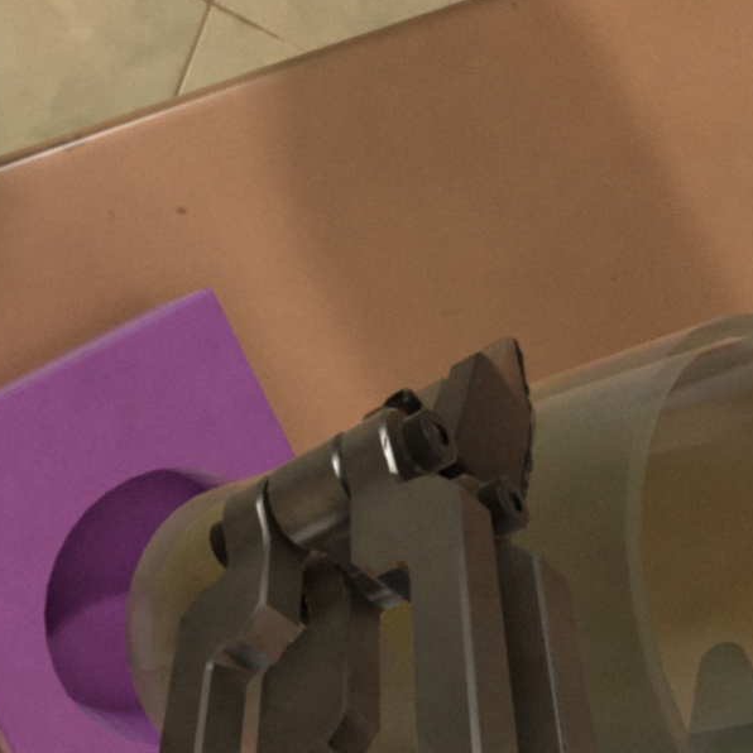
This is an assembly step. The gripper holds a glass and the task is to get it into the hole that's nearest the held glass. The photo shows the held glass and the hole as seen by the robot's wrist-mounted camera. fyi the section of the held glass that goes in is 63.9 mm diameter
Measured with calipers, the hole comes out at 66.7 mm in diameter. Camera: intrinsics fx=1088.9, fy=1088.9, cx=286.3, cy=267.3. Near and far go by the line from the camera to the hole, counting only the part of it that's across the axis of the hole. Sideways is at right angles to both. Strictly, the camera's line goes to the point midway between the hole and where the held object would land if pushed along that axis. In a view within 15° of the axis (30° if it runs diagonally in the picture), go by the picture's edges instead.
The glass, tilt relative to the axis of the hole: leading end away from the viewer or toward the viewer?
Toward
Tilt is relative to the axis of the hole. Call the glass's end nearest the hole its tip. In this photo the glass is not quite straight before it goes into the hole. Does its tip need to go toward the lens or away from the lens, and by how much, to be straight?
Away from the lens, 5.7°
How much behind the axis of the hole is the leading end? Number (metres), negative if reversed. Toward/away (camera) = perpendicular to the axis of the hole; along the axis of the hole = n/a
0.0052
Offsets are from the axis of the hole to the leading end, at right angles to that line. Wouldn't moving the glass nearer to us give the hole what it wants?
Yes
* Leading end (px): (250, 624)
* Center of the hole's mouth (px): (178, 603)
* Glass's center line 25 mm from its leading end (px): (315, 620)
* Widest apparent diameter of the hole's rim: 281 px
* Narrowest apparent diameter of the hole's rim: 250 px
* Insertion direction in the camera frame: [-0.42, 0.15, 0.90]
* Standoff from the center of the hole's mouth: 0.0339 m
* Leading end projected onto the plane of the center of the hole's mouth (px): (198, 604)
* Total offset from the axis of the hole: 0.0053 m
